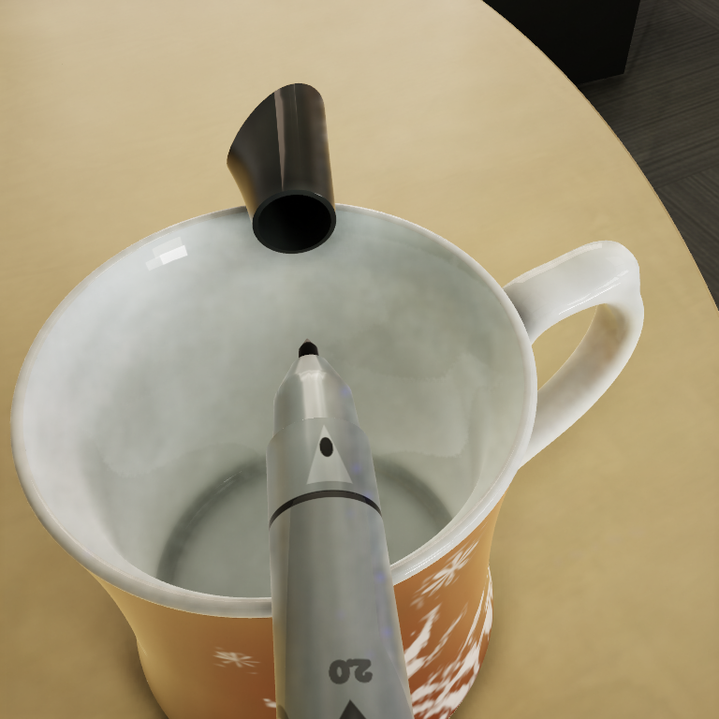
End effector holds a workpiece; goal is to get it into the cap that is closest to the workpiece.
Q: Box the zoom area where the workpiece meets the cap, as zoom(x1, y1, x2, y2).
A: zoom(110, 70, 510, 470)
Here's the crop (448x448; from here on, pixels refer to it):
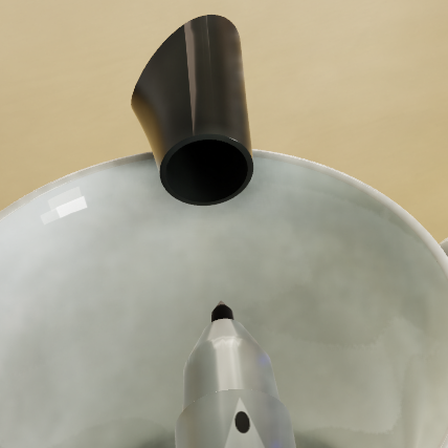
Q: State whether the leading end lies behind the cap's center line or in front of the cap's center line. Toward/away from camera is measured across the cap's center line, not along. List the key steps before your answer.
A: Leading end at (220, 300), cap at (207, 171)
Gap along the axis ≈ 32.6 mm
Pushed straight in, it lands at (205, 155)
Its miss has a component of 15.7 px toward the viewer
Scale that way ≈ 4.58 px/mm
Offset = 15.7 / 4.58 = 3.4 mm
Final answer: In front
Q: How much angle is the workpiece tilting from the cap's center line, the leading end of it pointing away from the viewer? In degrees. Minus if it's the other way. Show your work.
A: If it were straight, the workpiece would be seen about 48° from end-on
It's seen about 43° from end-on
Its rear end leans 48 - 43 = 5° toward the viewer, so its leading end points away from the viewer
Final answer: 5
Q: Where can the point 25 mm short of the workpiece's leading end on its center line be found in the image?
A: (234, 433)
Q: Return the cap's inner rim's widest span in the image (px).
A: 82 px
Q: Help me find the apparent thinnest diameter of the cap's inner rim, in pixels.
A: 62 px
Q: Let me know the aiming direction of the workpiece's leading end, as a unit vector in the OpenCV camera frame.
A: [-0.11, -0.70, 0.71]
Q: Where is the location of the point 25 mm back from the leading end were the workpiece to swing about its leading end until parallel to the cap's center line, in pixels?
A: (236, 444)
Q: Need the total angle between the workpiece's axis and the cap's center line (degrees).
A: 5°
